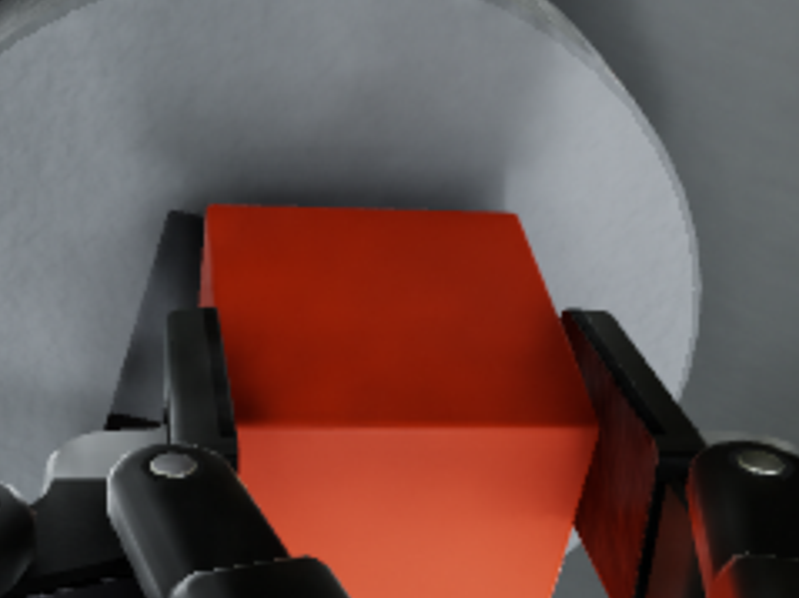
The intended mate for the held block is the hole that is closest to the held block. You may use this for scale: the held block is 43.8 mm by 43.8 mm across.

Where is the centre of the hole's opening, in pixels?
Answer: (275, 365)
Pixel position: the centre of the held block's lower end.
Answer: (345, 327)
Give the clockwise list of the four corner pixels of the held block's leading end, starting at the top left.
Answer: (206, 201), (518, 209), (465, 437), (189, 434)
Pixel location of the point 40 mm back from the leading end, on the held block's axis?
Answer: (385, 534)
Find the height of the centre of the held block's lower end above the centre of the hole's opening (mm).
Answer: 4.6 mm
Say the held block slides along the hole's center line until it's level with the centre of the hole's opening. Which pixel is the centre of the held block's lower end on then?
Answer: (341, 310)
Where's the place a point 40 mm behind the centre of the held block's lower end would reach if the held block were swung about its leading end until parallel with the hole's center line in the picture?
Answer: (387, 511)
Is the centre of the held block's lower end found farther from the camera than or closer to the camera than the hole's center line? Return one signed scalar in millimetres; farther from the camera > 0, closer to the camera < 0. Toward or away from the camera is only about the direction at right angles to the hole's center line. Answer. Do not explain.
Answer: -7.9
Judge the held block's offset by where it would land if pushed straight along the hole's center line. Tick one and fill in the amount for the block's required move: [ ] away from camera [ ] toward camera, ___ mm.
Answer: Away from camera, 7.9 mm
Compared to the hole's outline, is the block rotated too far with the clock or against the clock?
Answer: against
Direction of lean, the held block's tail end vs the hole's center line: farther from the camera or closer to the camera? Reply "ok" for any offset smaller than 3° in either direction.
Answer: farther
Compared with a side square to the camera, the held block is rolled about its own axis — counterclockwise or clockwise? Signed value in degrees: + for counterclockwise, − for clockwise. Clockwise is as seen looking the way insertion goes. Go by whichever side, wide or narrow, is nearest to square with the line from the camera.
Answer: -15.3
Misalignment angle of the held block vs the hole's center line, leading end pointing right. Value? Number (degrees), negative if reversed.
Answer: 0.9
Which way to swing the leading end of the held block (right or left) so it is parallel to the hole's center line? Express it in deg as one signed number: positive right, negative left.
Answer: -0.9
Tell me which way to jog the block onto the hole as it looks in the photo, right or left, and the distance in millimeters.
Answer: Left, 11.3 millimeters
